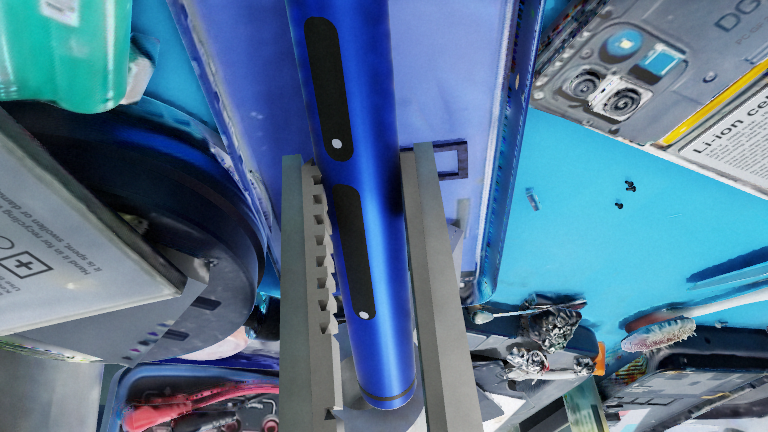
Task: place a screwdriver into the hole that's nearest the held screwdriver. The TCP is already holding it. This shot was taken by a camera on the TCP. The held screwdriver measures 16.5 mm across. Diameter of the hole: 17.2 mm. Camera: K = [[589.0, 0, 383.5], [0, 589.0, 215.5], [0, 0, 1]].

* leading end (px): (388, 386)
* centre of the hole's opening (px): (361, 381)
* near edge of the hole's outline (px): (367, 409)
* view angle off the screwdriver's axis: 33°
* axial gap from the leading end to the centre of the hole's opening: 4.2 mm
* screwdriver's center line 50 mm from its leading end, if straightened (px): (374, 305)
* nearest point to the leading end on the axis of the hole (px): (360, 375)
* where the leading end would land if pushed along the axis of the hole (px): (388, 391)

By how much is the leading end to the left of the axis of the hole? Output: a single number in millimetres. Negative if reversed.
-7.1

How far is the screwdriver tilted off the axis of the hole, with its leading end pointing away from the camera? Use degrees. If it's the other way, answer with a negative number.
-13

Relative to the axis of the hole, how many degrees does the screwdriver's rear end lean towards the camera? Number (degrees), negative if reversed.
-13

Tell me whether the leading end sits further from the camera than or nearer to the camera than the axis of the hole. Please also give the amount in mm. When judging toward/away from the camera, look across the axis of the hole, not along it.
nearer, 5.0 mm

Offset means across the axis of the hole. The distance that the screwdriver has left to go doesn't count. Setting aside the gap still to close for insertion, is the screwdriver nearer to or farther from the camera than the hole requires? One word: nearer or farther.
nearer
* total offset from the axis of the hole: 8.7 mm
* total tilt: 13°
